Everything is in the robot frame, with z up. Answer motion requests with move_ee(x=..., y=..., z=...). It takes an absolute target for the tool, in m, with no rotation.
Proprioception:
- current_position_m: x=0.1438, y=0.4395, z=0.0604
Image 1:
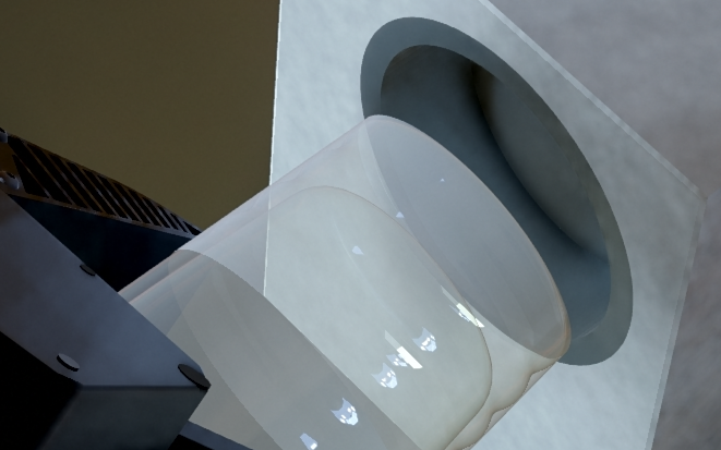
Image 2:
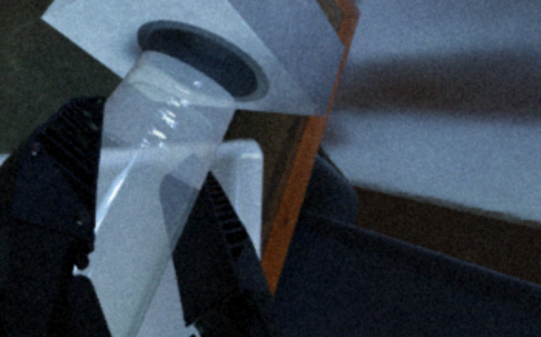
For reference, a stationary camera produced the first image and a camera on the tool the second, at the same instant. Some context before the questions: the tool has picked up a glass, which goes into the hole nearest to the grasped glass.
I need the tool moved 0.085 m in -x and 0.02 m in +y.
move_ee(x=0.0588, y=0.4595, z=0.0604)
